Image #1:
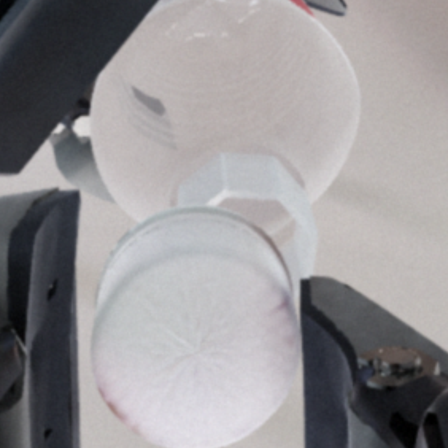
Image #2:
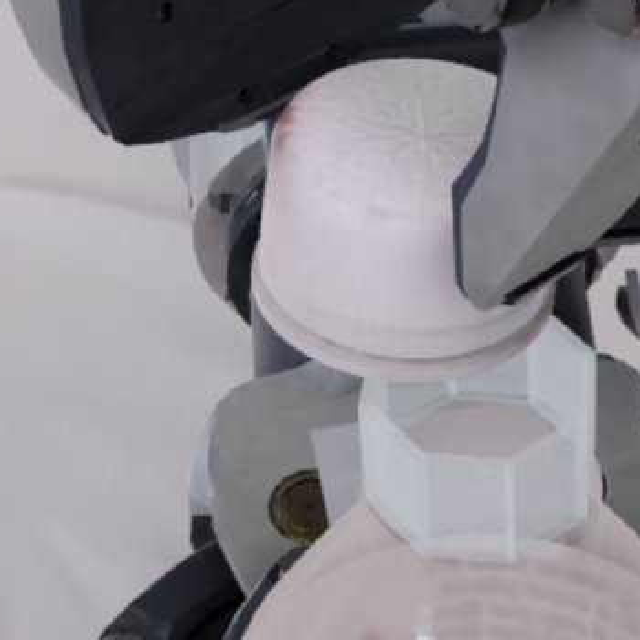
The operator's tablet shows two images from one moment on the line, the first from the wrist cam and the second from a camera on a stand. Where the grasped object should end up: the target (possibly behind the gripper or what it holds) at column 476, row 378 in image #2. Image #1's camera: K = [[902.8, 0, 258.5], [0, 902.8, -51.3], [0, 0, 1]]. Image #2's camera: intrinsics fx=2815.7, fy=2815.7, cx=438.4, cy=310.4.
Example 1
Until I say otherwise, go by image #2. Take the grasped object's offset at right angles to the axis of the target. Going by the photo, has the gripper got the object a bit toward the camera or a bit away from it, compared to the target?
A bit away from the camera, 6 mm.
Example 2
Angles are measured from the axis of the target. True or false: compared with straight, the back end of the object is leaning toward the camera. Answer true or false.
false
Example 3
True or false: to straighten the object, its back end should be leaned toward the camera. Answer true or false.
true
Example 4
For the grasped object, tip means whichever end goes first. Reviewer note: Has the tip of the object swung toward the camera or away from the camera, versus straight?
The tip has swung 6° toward the camera.
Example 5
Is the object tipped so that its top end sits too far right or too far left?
right
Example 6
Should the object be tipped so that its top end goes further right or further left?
left
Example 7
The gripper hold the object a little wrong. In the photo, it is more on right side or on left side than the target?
Left side
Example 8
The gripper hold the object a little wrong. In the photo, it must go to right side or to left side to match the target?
Right side
